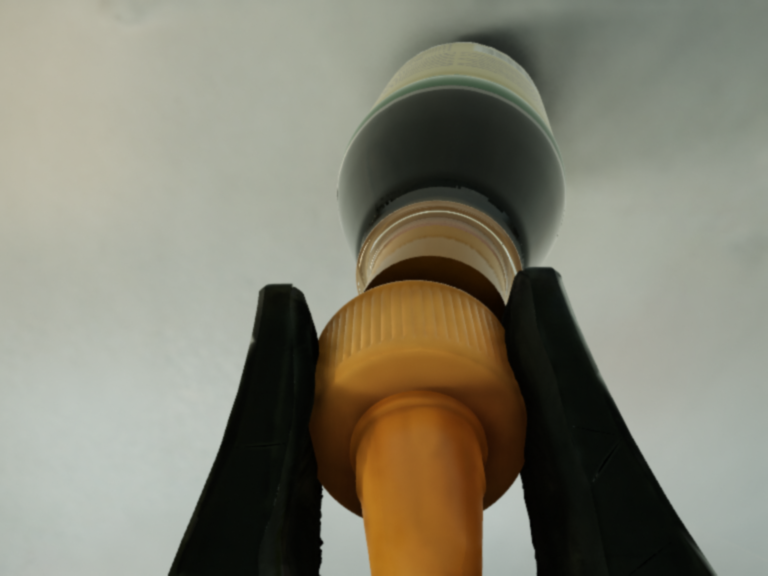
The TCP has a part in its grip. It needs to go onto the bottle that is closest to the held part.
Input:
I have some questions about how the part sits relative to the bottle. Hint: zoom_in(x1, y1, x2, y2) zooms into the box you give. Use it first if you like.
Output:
zoom_in(200, 106, 670, 576)
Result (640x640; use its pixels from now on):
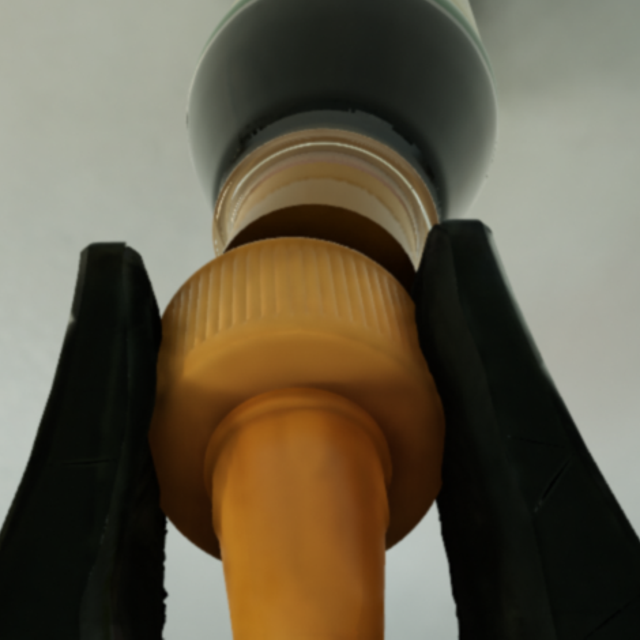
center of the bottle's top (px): x=315, y=300
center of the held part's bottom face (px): x=290, y=359
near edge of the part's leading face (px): x=308, y=235
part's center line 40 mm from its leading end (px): x=307, y=621
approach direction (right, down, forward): [0.12, -0.42, 0.90]
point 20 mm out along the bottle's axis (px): x=303, y=389
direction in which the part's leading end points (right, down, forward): [0.00, -0.42, 0.91]
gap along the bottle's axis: 10 mm
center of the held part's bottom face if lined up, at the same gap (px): x=309, y=341
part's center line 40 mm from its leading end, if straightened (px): x=245, y=619
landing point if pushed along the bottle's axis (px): x=297, y=317
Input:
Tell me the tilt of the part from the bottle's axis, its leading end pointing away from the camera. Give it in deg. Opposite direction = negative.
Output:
1
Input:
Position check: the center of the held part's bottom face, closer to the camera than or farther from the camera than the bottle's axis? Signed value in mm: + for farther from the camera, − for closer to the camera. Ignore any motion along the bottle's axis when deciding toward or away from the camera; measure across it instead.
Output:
3
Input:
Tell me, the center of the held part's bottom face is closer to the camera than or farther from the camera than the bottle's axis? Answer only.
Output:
farther
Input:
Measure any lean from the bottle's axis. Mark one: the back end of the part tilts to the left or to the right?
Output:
right
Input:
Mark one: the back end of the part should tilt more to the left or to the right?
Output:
left
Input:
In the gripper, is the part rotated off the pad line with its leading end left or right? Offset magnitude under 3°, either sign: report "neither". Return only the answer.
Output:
neither
